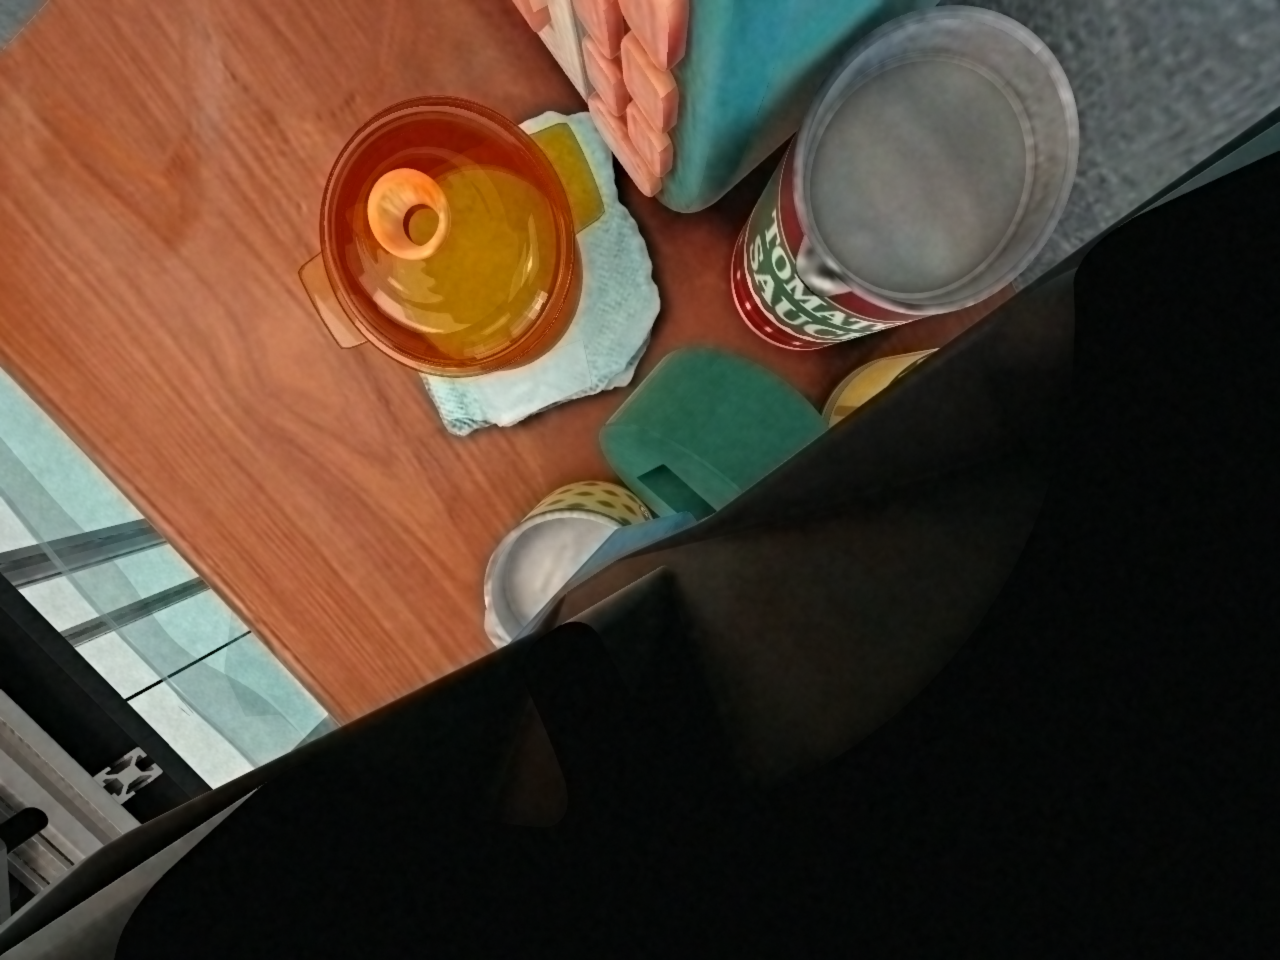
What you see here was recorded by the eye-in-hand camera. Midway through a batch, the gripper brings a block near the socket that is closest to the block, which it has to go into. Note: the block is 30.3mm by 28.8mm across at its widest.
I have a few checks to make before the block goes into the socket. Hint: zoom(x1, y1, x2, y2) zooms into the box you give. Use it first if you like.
zoom(490, 290, 930, 730)
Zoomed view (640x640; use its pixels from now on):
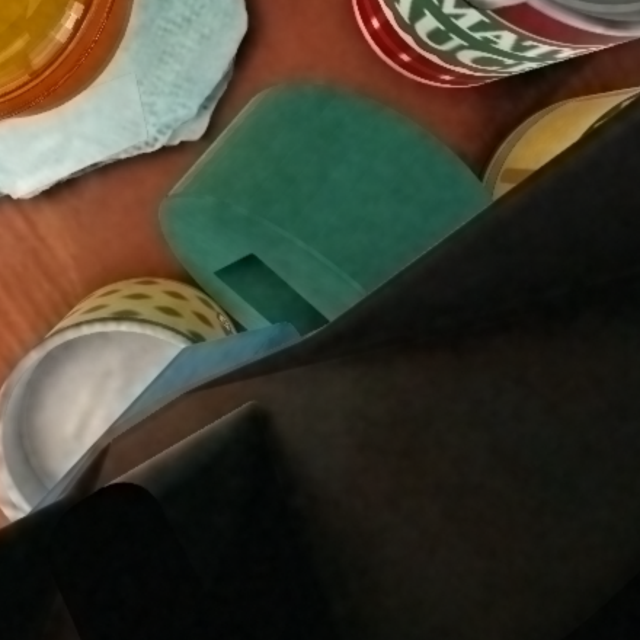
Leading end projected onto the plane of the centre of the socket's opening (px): (341, 310)
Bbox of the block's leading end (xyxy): [186, 316, 390, 458]
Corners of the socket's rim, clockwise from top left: (212, 272), (252, 252), (365, 352), (305, 353)

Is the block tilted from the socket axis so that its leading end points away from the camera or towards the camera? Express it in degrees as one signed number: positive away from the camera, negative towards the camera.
21.1

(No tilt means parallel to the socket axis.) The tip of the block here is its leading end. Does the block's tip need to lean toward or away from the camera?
It needs to lean toward the camera.

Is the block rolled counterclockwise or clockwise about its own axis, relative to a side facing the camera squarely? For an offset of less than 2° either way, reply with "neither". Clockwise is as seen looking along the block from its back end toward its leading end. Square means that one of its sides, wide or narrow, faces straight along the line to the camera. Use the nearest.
Clockwise
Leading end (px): (280, 396)

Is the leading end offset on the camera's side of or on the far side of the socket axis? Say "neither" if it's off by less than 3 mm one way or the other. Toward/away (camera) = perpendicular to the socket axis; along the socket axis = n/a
Camera's side

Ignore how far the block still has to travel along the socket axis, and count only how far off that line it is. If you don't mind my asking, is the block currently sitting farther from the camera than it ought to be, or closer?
closer

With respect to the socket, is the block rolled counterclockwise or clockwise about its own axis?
Clockwise
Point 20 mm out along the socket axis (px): (228, 380)
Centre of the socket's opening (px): (281, 309)
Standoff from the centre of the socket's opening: 20 mm
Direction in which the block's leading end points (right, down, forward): [0.57, -0.57, 0.60]
